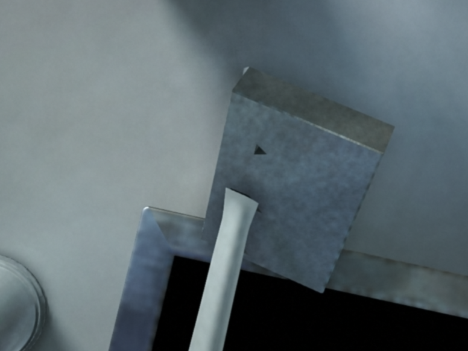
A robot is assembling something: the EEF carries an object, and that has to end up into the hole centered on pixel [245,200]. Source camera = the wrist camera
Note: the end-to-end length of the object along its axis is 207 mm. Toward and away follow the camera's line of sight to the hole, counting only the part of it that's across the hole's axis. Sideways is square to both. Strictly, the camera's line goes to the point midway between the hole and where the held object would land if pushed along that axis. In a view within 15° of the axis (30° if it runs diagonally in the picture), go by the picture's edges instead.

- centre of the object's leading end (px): (242, 195)
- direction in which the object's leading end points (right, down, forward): [0.14, -0.71, 0.69]
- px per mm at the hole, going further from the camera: 1.8
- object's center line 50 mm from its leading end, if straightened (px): (176, 304)
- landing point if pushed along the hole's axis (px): (250, 182)
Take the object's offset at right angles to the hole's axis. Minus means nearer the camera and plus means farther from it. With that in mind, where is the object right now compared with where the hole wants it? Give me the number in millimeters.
-9.5 mm
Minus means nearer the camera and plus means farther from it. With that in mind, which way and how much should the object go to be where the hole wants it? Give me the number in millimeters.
+9.5 mm
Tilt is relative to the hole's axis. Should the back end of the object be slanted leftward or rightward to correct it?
It should be slanted leftward.
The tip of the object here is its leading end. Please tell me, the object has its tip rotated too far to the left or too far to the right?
Too far to the left.
